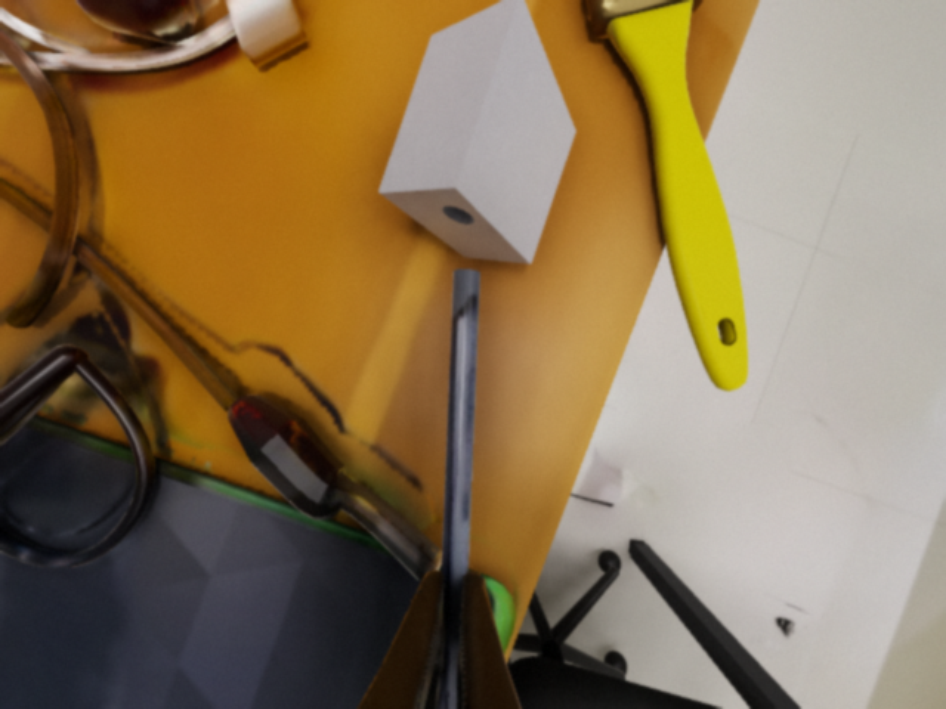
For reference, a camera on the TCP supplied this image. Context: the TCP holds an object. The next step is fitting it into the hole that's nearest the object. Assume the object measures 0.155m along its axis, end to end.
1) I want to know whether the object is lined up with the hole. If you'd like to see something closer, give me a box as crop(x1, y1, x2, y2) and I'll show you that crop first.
crop(370, 180, 580, 390)
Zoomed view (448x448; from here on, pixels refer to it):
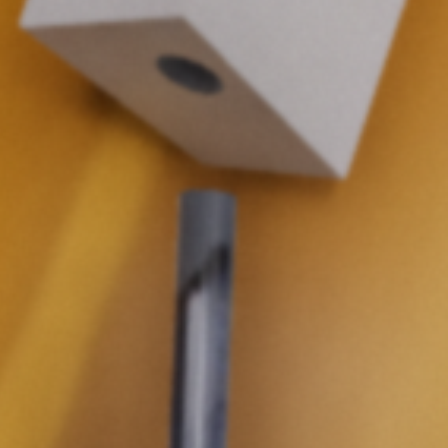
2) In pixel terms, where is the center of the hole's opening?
(189, 75)
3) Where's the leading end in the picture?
(207, 196)
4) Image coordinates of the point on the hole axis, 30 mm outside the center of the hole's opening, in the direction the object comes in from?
(109, 311)
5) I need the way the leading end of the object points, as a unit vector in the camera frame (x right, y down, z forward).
[0.04, -1.00, -0.02]
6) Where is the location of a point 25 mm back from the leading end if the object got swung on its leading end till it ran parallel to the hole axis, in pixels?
(141, 393)
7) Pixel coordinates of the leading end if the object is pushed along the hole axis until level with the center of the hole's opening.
(242, 93)
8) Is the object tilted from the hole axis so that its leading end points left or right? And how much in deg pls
Left, 16 degrees
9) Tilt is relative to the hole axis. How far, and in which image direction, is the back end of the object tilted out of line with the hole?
16° to the right
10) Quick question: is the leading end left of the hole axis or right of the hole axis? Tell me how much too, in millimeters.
Right, 6.6 mm
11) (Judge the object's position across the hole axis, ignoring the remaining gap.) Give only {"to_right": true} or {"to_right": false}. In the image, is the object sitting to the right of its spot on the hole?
{"to_right": true}
